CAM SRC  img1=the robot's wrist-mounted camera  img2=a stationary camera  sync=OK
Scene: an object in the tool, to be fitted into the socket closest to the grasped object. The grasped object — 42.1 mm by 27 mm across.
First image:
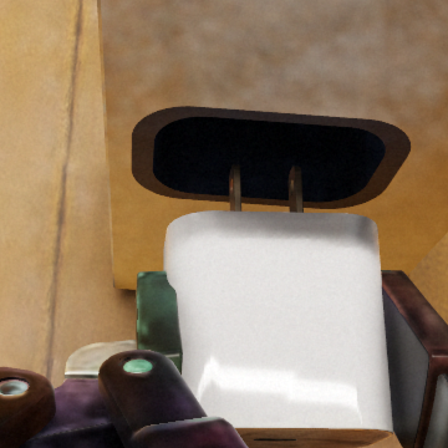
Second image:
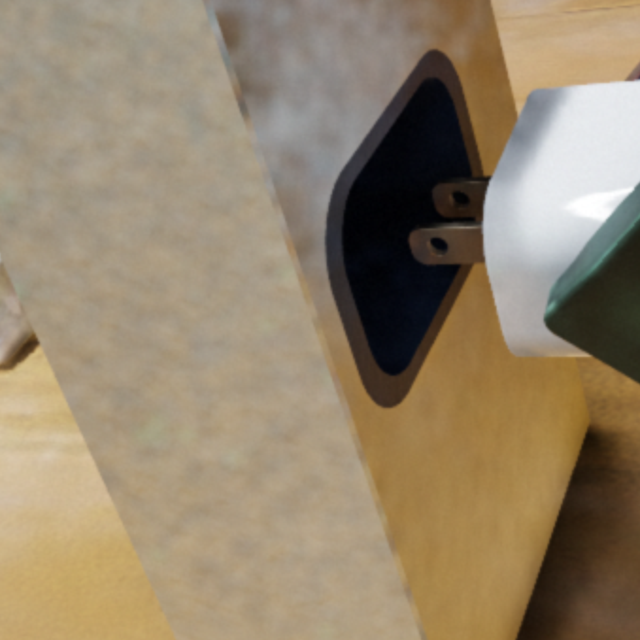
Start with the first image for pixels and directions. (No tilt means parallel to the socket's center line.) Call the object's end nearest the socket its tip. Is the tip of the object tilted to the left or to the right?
The tip is tilted to the left.
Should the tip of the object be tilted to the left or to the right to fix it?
The tip should be tilted to the right.
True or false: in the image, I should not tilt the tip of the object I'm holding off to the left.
True
